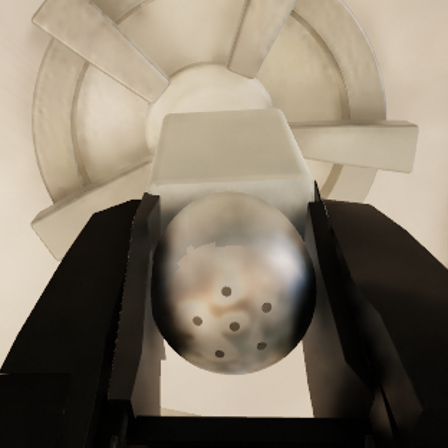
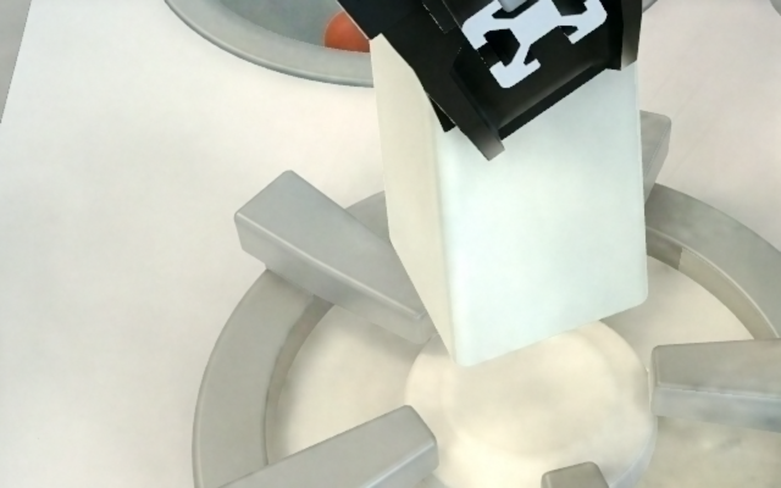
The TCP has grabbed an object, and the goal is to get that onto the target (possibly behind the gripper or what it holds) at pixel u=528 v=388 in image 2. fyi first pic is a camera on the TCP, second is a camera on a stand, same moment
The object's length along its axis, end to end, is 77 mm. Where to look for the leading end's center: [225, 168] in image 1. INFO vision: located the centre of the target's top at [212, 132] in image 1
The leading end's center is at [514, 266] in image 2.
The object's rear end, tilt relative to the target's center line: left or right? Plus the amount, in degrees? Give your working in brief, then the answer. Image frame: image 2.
Leading end at [514, 266]
20 mm back along its center line: [507, 179]
If it were straight, that would be at [513, 183]
The difference has a component of 6.3 px left
At about 6.51 px/mm, that's 6.3 / 6.51 = 1.0 mm
Its rear end leans asin(1.0 / 20) = 3° that way, so its leading end points right
So: Left, 3°

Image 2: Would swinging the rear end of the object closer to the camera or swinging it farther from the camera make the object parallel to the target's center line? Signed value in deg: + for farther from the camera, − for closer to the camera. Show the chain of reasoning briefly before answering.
If it were straight, the object would be seen about 40° from end-on
It's seen about 43° from end-on
Its rear end leans 43 - 40 = 3° farther from the camera, so its leading end points closer to the camera
So: -3

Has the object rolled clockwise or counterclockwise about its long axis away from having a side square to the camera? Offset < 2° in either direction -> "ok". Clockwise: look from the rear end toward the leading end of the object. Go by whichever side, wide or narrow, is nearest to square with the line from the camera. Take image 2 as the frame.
Counterclockwise

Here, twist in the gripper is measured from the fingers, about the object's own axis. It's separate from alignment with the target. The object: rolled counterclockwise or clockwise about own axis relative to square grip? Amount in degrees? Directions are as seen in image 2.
Counterclockwise, 2°

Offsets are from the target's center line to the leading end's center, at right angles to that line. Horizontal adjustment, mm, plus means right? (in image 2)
2.5 mm

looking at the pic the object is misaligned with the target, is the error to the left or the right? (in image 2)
to the left

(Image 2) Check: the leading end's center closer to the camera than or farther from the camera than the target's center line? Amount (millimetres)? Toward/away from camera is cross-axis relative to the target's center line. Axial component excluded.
Closer, 2.1 mm

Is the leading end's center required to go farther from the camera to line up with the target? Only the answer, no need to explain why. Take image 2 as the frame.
Yes
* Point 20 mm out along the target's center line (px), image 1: [216, 144]
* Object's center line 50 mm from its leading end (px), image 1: [231, 244]
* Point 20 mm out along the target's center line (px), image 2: [528, 324]
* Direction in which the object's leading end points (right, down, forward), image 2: [0.12, 0.69, 0.71]
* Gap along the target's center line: 38.6 mm
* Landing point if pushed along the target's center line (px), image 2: [514, 397]
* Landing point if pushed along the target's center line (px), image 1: [215, 141]

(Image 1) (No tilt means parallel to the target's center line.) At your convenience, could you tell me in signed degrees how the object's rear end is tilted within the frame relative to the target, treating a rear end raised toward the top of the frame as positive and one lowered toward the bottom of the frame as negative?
-2°

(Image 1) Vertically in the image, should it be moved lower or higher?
Higher

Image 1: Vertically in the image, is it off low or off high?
Low
